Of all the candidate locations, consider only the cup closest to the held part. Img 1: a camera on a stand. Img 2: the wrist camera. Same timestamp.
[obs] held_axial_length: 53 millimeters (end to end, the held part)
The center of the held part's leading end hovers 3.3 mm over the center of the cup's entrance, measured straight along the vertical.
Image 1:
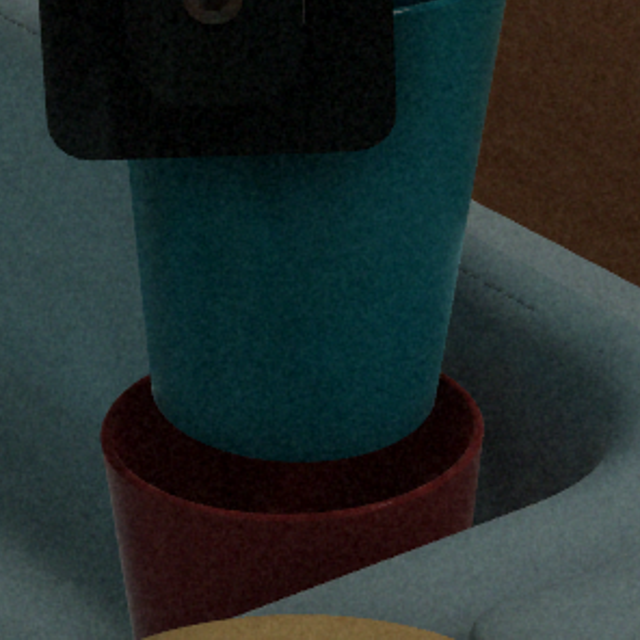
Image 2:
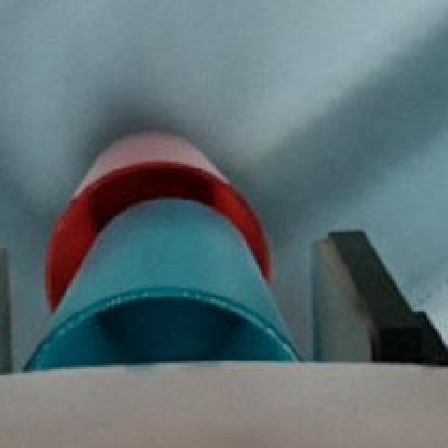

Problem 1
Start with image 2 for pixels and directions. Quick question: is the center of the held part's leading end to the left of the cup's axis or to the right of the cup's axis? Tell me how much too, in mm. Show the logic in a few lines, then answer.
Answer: Leading end at [170, 280], cup at [158, 273]
Gap along the axis ≈ 3.3 mm
Pushed straight in, it lands at [169, 274]
Its miss has a component of 10.9 px to the right
Scale that way ≈ 5.45 px/mm
Offset = 10.9 / 5.45 = 2.0 mm
So: Right, 2.0 mm

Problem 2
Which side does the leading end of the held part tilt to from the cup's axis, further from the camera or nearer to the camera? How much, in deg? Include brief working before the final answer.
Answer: If it were straight, the held part would be seen about 19° from end-on
It's seen about 22° from end-on
Its rear end leans 22 - 19 = 3° further from the camera, so its leading end points nearer to the camera
So: Nearer, 3°
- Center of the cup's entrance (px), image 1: [292, 424]
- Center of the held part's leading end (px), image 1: [293, 388]
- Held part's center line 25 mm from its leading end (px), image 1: [301, 183]
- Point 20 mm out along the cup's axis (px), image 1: [288, 257]
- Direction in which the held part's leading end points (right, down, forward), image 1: [-0.05, 0.89, 0.45]
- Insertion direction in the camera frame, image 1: [0.01, 0.91, 0.41]
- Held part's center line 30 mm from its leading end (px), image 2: [167, 357]
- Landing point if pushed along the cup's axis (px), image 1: [294, 415]

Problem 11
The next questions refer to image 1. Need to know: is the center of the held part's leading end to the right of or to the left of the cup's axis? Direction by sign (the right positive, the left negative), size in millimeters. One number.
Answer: 0.2
